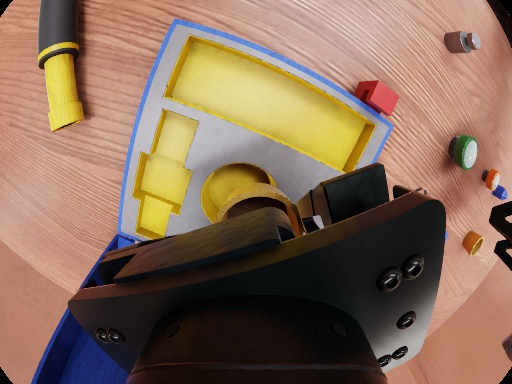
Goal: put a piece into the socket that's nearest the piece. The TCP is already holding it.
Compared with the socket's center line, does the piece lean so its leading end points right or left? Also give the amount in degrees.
1° right
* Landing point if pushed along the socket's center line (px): x=256, y=210
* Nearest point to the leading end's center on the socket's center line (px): x=240, y=204
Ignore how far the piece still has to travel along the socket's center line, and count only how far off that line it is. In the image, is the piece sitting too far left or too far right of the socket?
Right
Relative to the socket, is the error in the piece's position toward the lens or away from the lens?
Away from the lens
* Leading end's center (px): x=257, y=214
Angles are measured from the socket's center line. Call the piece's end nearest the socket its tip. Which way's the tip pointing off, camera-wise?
Away from the camera.
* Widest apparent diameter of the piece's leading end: 68 px
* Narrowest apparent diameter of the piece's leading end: 60 px
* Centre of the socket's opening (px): x=240, y=200
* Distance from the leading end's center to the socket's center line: 15.0 mm
